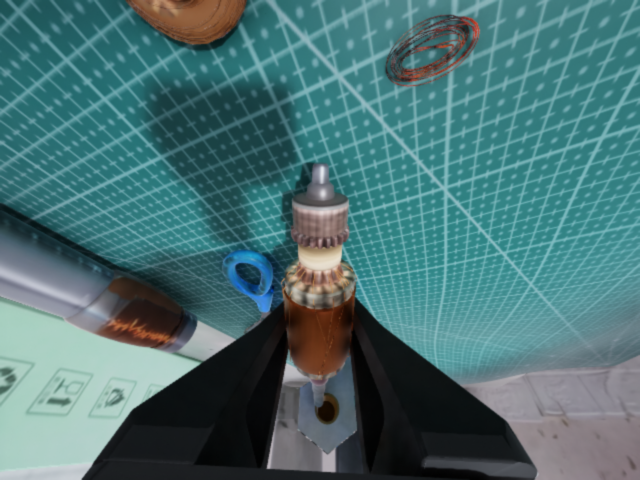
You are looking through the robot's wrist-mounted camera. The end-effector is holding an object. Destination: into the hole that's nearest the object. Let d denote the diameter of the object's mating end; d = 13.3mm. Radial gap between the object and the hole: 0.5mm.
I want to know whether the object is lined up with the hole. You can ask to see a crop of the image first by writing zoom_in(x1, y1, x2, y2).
zoom_in(270, 340, 370, 440)
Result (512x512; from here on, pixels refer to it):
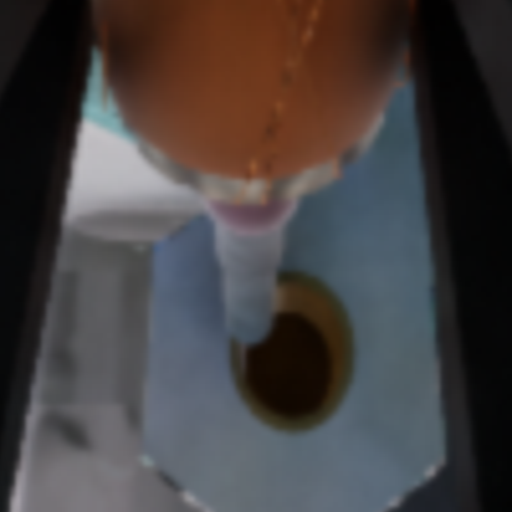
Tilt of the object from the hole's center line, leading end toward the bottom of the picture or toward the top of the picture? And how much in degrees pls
20° down
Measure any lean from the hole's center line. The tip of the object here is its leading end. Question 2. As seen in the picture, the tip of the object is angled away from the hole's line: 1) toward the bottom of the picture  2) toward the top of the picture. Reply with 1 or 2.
1
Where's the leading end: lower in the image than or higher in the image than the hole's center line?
higher
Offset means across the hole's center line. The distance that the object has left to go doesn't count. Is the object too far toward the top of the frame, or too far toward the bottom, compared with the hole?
Too far toward the top
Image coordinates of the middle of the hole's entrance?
(292, 348)
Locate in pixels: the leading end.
(249, 319)
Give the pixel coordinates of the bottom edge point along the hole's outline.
(293, 418)
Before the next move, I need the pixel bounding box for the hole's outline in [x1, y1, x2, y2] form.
[239, 283, 344, 418]
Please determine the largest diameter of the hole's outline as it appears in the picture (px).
135
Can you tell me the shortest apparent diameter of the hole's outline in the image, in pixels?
105
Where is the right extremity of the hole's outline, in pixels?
(345, 348)
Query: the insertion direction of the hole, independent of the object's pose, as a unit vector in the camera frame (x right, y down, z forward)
[0.01, 0.67, 0.74]
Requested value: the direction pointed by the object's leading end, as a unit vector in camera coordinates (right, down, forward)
[-0.01, 0.88, 0.47]
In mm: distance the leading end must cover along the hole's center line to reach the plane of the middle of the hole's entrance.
Can't tell exactly from nearly end-on: about 4 to 23 mm. A look from the side would help.
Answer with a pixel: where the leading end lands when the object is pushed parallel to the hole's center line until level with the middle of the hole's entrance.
(249, 324)
